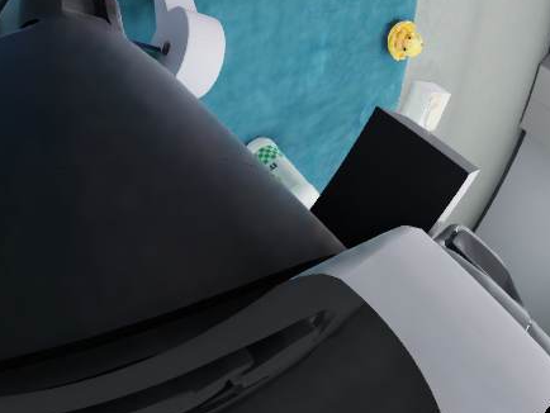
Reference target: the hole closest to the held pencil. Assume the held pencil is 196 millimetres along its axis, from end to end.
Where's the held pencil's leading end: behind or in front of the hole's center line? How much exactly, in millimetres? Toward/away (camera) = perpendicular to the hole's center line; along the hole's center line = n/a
3 mm behind
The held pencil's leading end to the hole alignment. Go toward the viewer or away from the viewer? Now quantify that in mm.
3 mm toward
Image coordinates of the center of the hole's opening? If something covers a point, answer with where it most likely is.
(166, 48)
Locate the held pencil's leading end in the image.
(158, 54)
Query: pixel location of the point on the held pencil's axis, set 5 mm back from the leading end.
(151, 52)
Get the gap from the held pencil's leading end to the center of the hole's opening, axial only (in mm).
3
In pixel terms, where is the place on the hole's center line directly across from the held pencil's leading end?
(161, 46)
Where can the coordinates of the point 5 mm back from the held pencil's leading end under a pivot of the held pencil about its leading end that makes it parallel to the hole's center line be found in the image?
(150, 52)
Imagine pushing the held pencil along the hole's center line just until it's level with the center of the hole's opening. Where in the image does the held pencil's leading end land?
(162, 55)
